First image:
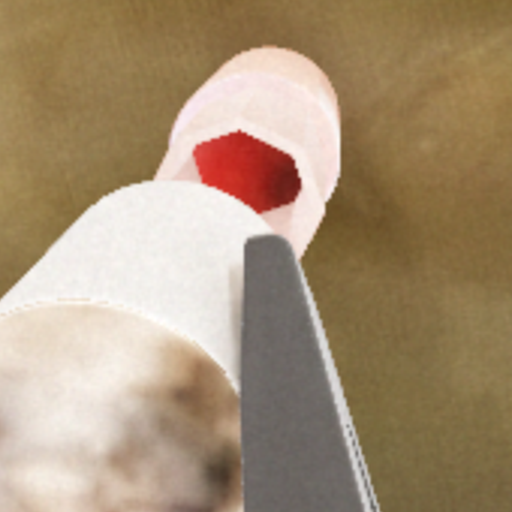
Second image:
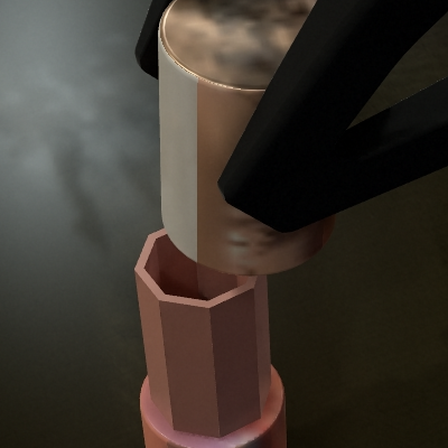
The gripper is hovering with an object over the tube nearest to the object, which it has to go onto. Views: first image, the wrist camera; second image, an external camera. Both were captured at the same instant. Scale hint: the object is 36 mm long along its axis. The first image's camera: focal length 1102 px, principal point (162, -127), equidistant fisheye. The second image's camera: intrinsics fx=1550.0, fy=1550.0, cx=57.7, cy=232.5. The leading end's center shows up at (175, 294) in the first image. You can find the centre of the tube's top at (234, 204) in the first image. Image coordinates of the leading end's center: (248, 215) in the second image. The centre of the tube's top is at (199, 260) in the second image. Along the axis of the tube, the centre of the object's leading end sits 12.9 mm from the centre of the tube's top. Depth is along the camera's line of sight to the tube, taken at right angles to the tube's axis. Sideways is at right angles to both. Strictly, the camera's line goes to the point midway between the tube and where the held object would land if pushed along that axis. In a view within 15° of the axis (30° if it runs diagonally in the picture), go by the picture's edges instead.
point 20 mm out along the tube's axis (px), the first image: (217, 248)
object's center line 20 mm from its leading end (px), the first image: (134, 370)
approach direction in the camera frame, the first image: [0.15, 0.08, 0.99]
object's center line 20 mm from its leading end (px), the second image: (251, 114)
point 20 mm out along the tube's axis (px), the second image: (191, 165)
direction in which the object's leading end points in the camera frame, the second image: [0.06, 0.70, 0.71]
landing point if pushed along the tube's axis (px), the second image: (251, 275)
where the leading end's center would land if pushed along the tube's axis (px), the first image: (190, 263)

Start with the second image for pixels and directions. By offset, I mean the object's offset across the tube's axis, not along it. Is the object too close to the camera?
Yes.

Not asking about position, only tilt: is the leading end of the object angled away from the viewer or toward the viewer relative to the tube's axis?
away

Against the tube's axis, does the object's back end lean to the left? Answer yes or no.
no

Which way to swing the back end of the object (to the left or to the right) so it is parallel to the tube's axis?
left

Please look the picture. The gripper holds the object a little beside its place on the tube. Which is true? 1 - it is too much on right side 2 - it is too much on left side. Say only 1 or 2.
1

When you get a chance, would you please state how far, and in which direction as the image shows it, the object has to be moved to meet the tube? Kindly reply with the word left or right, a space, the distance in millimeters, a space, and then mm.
left 7.9 mm

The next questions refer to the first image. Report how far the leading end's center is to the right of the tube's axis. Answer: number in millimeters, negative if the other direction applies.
-2.0

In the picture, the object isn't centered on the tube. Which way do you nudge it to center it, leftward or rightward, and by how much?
Rightward, 2.0 mm
